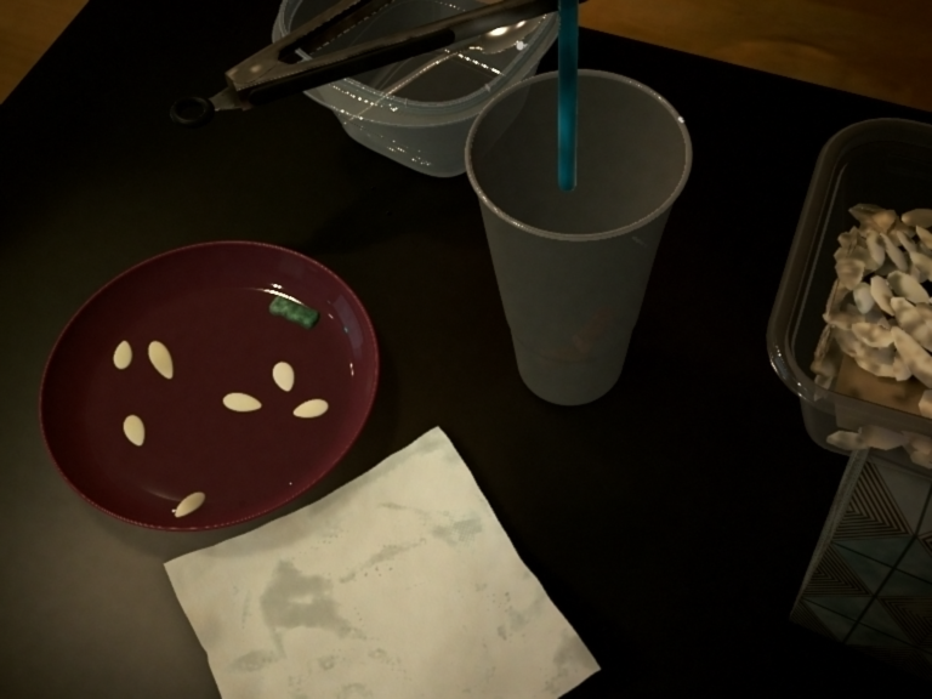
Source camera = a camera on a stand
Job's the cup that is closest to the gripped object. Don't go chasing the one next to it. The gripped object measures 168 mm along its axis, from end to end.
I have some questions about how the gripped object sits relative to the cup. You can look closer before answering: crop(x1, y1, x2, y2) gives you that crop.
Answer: crop(320, 0, 730, 410)
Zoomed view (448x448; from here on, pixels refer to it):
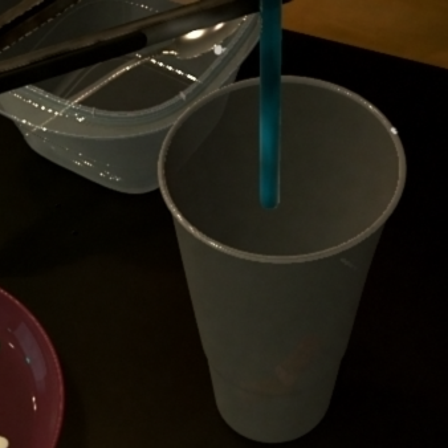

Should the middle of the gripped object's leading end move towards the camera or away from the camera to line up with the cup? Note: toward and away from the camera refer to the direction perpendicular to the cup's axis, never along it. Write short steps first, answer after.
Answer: Leading end at [269, 203], cup at [281, 163]
Gap along the axis ≈ 0.4 mm
Pushed straight in, it lands at [269, 204]
Its miss has a component of 41.2 px towards the camera
Scale that way ≈ 1.92 px/mm
Offset = 41.2 / 1.92 = 21.5 mm
Final answer: Away

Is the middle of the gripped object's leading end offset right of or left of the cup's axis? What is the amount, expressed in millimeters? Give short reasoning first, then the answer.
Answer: Leading end at [269, 203], cup at [281, 163]
Gap along the axis ≈ 0.4 mm
Pushed straight in, it lands at [269, 204]
Its miss has a component of 10.5 px left
Scale that way ≈ 2.54 px/mm
Offset = 10.5 / 2.54 = 4.1 mm
Final answer: 4.1 mm left

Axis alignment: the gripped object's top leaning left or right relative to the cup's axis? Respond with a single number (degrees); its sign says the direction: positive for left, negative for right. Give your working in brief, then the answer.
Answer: Leading end at [269, 203]
50 mm back along its center line: [270, 110]
If it were straight, that would be at [271, 111]
The difference has a component of 1.6 px left
At about 2.8 px/mm, that's 1.6 / 2.8 = 0.6 mm
Its top leans asin(0.6 / 50) = 1° that way, so its leading end points right
Final answer: 1
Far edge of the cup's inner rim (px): [283, 78]
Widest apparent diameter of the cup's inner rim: 236 px
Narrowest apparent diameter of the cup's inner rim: 176 px
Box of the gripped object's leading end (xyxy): [260, 196, 279, 210]
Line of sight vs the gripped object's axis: 41°
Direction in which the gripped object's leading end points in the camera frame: [0.07, 0.55, 0.83]
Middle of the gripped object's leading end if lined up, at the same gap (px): [281, 162]
